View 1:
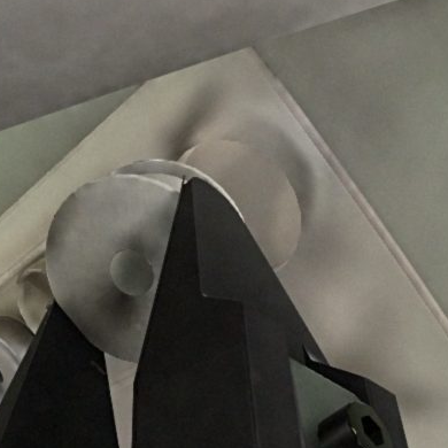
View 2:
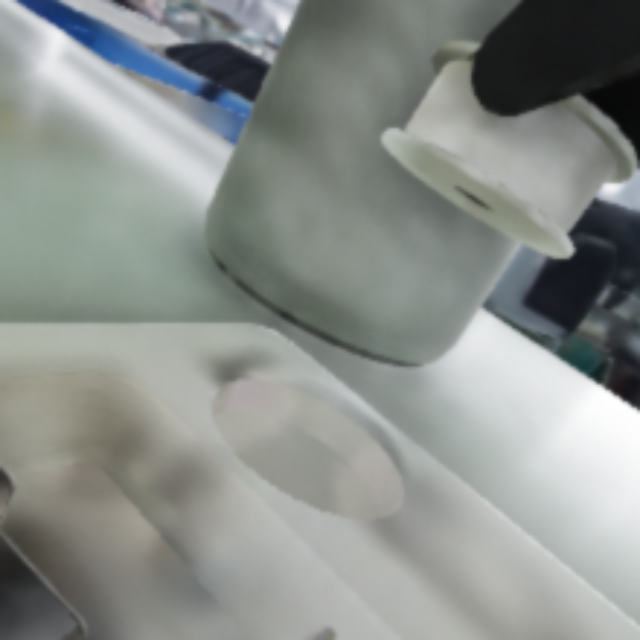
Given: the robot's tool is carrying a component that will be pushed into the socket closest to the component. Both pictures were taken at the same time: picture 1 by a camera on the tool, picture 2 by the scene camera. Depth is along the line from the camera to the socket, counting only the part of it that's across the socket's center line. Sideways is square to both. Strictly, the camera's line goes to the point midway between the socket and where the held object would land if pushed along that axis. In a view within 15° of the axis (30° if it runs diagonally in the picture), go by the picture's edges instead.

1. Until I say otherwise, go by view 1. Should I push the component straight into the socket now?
No. Swing the component's back end 10 degrees to the far side, pivoting on its leading end. Shift the component 2.0 mm toward the bottom of the picture and 9.7 mm to the far side. Then push it straight in.
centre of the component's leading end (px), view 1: (163,248)
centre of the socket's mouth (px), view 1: (230,212)
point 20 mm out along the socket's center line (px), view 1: (176,256)
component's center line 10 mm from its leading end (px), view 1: (133,272)
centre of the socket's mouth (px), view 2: (309,442)
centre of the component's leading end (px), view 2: (472,200)
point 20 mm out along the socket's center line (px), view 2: (391,307)
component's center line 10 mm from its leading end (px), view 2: (528,118)
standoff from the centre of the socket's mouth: 33.0 mm
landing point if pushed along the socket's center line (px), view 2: (334,421)
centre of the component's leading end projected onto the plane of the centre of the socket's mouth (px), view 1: (259,175)
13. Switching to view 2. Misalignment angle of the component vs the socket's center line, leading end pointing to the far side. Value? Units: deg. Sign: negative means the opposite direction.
-9
